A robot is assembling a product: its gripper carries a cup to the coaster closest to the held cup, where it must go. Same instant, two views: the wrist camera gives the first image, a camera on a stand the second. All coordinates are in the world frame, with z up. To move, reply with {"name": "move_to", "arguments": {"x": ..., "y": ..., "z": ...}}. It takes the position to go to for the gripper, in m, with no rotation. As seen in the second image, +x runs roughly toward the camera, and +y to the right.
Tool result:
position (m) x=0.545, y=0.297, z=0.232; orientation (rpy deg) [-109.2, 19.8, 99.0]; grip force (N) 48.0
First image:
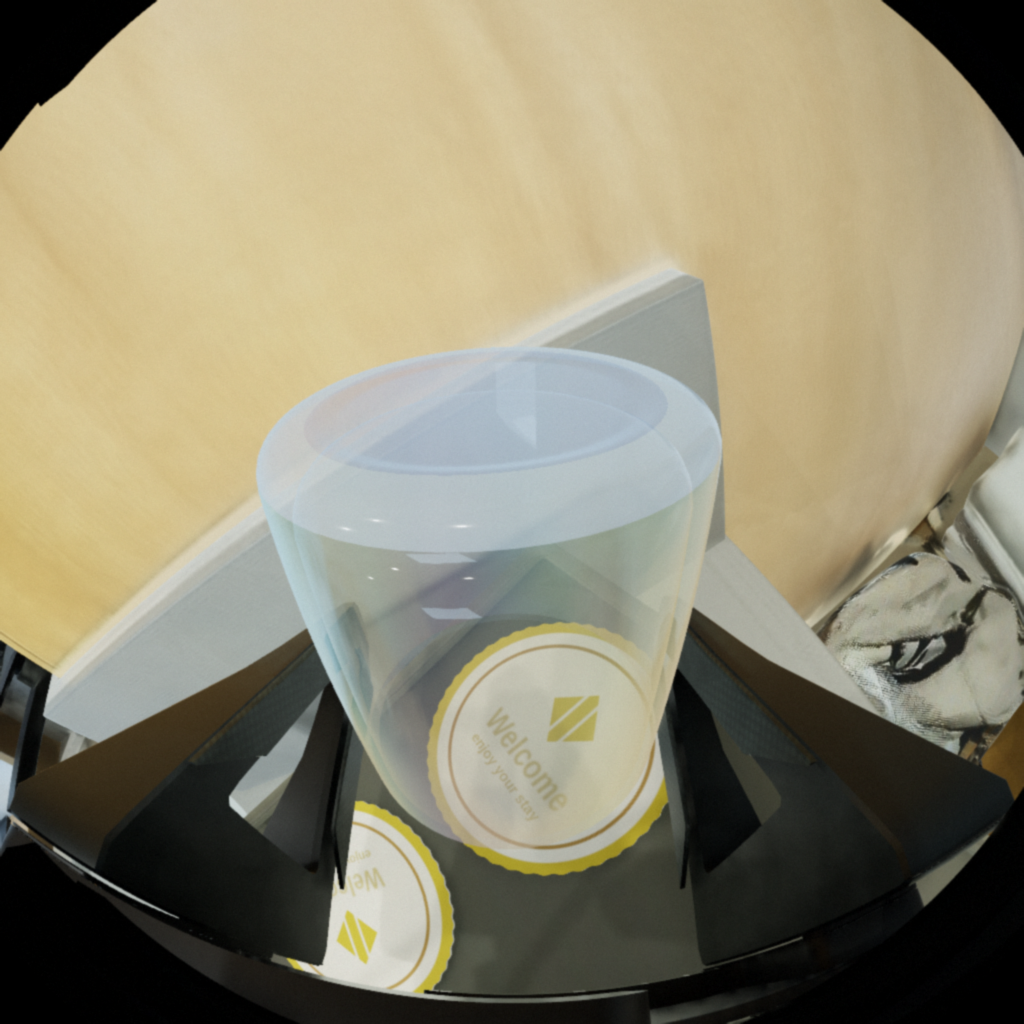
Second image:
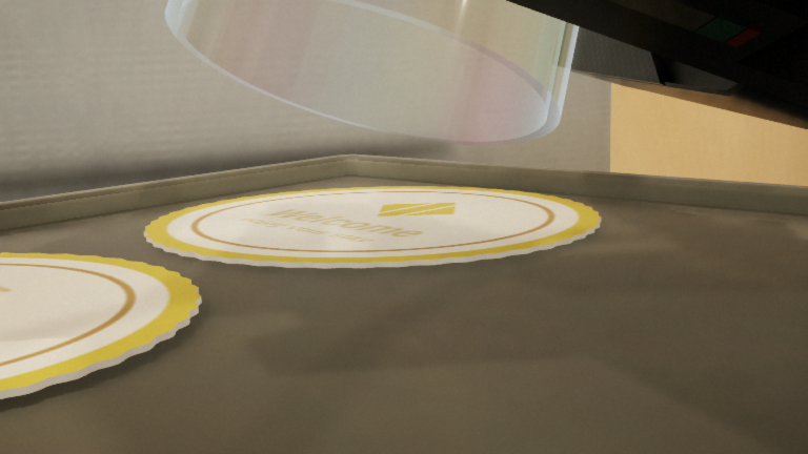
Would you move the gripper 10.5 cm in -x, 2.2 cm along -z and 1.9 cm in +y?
{"name": "move_to", "arguments": {"x": 0.440, "y": 0.316, "z": 0.210}}
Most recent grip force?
48.0 N
